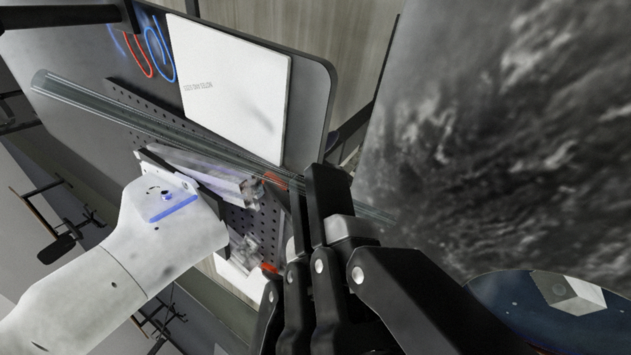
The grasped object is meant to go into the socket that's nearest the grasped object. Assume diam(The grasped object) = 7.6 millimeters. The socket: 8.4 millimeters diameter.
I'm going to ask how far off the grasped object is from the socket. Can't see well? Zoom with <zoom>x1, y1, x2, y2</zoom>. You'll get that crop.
<zoom>301, 25, 631, 355</zoom>
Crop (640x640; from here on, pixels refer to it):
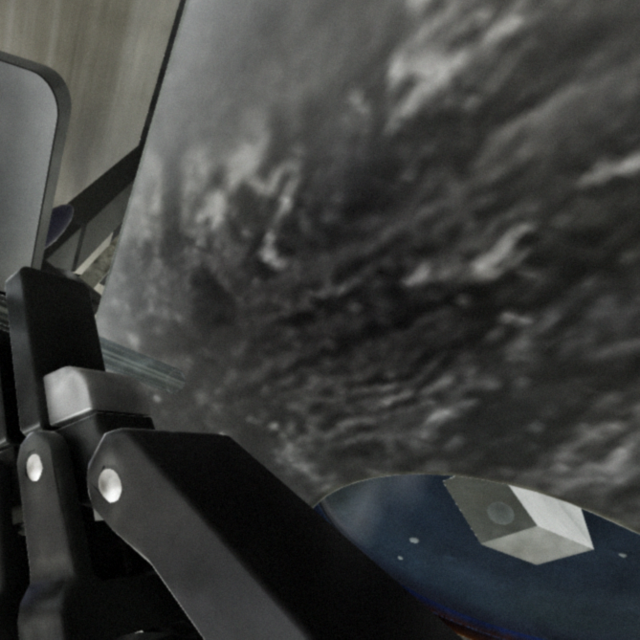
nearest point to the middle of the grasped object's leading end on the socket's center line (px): (177, 379)
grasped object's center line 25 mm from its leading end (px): (110, 355)
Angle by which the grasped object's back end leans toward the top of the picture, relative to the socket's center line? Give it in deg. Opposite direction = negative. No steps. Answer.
-0.3
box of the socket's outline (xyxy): [487, 502, 514, 524]
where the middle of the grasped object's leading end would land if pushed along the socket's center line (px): (499, 514)
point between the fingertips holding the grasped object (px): (30, 294)
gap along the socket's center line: 166.0 mm
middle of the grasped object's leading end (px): (175, 382)
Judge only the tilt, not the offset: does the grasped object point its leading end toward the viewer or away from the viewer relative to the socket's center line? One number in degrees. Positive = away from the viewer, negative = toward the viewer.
+7.1
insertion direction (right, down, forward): [0.87, 0.37, 0.33]
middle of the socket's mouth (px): (500, 513)
